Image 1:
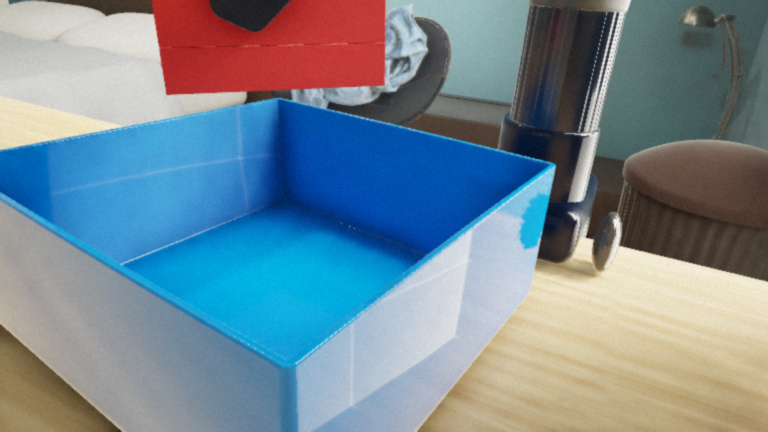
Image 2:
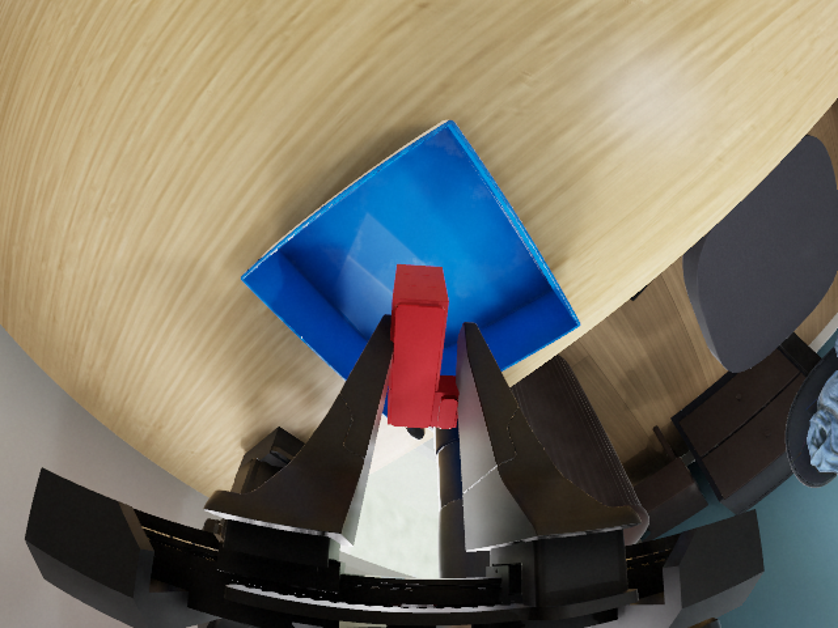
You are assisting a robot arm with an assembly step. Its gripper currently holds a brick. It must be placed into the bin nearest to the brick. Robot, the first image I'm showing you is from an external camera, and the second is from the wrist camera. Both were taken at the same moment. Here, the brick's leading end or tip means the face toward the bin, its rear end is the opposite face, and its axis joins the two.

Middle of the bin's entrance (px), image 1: x=280, y=162
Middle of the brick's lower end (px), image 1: x=277, y=83
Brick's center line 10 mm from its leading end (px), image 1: x=274, y=38
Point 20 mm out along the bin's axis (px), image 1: x=278, y=81
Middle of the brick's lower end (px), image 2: x=414, y=325
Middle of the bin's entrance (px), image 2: x=416, y=301
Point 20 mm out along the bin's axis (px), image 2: x=416, y=326
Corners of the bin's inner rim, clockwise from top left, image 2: x=244, y=278, x=445, y=115, x=578, y=324, x=397, y=426
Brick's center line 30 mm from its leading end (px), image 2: x=414, y=372
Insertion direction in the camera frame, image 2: [-0.01, -0.50, 0.87]
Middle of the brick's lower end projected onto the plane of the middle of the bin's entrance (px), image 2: x=415, y=300
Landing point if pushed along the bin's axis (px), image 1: x=278, y=163

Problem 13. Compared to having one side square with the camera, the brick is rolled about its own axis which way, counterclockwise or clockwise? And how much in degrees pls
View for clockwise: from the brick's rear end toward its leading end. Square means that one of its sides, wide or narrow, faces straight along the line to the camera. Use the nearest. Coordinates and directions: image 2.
Clockwise, 4°

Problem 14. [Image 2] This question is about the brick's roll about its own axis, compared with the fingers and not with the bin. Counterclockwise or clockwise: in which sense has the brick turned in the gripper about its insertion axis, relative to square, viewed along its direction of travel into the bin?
Counterclockwise

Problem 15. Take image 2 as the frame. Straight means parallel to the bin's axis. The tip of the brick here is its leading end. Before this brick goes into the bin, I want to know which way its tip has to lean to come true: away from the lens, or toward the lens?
Toward the lens

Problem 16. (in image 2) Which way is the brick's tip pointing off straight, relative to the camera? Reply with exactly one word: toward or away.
away

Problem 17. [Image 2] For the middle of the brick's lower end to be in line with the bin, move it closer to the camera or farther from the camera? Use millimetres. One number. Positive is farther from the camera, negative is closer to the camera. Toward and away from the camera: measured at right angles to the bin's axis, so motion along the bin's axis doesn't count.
0.4

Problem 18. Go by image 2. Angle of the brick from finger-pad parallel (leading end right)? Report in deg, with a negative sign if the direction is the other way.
1

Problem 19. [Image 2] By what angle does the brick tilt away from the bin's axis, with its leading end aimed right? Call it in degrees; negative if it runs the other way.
0
